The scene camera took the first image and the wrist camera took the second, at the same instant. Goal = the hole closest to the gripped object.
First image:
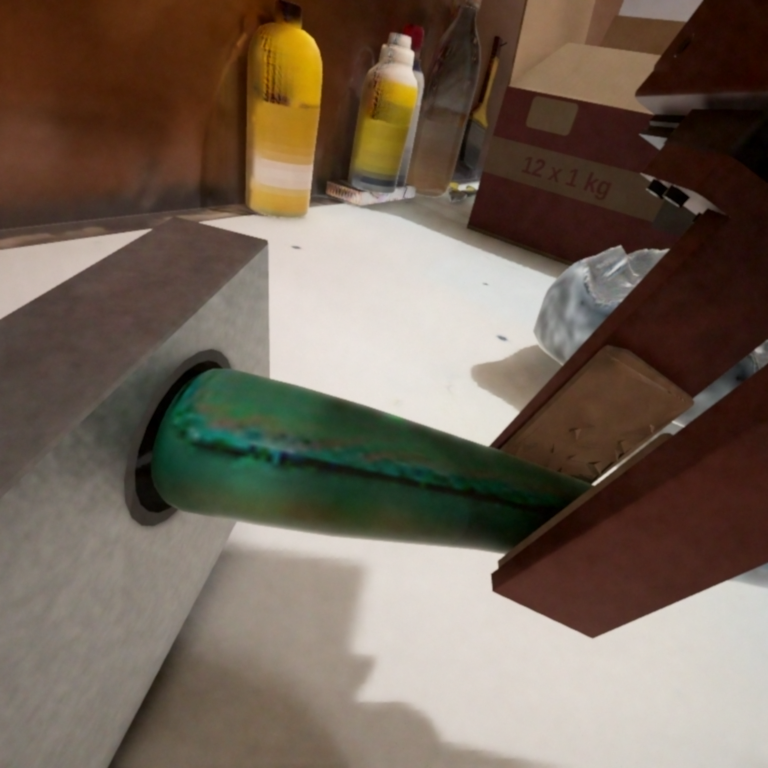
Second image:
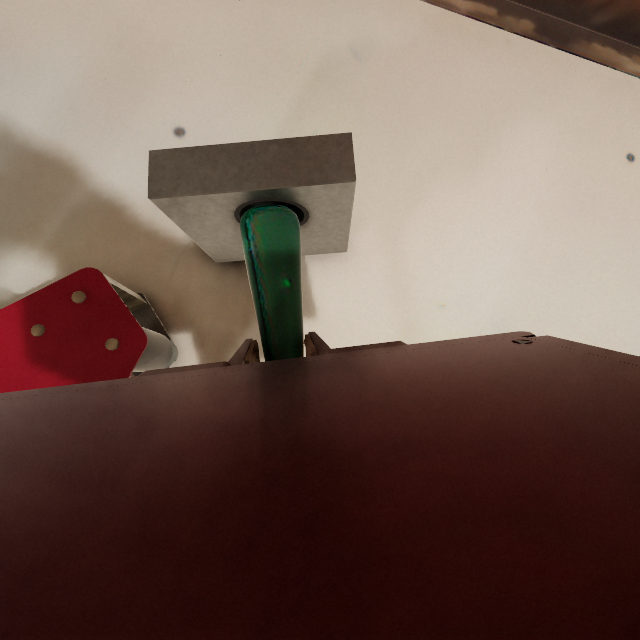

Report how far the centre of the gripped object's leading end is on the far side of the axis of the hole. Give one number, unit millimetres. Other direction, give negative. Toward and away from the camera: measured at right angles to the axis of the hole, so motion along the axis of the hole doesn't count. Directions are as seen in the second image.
-2
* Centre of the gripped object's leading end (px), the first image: (185, 430)
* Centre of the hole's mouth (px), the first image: (189, 432)
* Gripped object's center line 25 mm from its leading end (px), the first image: (301, 456)
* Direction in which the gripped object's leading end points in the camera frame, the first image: [-0.98, -0.22, 0.00]
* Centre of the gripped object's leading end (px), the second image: (269, 215)
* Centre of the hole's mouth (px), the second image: (272, 216)
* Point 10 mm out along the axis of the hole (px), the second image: (273, 233)
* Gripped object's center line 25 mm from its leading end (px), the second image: (273, 259)
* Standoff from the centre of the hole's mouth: 0 mm
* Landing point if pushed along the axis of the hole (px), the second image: (269, 214)
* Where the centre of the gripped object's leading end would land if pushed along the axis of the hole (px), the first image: (184, 430)
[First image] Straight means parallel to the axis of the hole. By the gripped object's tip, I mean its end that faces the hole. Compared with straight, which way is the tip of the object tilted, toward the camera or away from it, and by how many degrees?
Toward the camera, 2.2°
